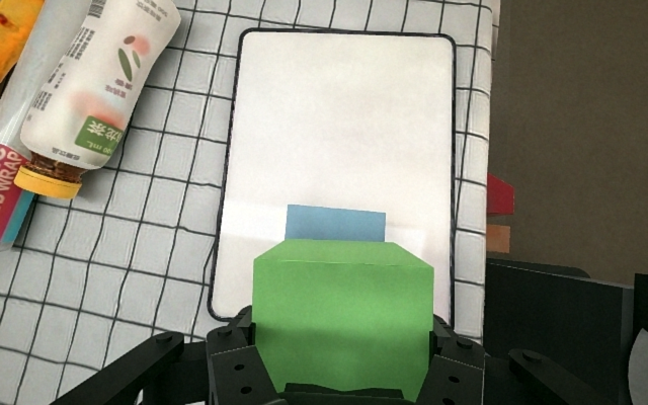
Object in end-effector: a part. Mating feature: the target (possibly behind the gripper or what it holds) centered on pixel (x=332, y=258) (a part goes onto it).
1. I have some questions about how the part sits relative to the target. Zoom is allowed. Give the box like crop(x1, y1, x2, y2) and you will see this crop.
crop(220, 45, 580, 405)
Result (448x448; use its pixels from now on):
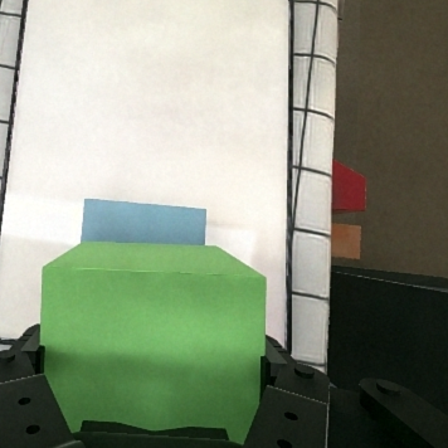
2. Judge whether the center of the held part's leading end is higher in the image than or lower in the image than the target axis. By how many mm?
21.9 mm lower
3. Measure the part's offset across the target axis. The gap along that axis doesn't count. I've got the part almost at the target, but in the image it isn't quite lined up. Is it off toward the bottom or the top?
bottom
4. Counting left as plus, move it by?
3.9 mm
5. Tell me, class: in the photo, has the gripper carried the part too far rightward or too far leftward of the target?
It has carried it too far rightward.
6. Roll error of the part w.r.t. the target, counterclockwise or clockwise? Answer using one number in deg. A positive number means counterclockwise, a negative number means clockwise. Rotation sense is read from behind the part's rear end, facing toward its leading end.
3
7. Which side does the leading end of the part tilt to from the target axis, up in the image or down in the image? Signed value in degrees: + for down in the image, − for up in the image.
-6
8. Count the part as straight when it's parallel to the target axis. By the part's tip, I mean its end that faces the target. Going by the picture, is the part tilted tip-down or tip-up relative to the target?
tip-up
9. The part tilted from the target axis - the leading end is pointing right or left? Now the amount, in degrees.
0°
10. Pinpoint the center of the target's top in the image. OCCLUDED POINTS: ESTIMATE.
(140,266)
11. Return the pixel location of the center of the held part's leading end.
(147,309)
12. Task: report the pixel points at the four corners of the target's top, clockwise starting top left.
(83,197), (208,207), (200,340), (70,326)
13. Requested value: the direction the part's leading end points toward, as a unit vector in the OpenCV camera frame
[0.05, 0.02, 1.00]
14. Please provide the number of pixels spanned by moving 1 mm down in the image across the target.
1.8
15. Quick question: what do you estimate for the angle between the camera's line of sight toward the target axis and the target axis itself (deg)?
5
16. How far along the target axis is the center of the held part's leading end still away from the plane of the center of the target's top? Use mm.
Can't tell exactly from nearly end-on: probably 0 to 19 mm. A look from the side would settle it.
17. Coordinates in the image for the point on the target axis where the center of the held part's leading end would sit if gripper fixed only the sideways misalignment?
(140,267)
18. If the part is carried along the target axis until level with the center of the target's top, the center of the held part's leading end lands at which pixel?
(147,307)
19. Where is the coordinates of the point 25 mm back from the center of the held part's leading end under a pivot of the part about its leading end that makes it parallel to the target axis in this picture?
(148,321)
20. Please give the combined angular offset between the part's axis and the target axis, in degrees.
6
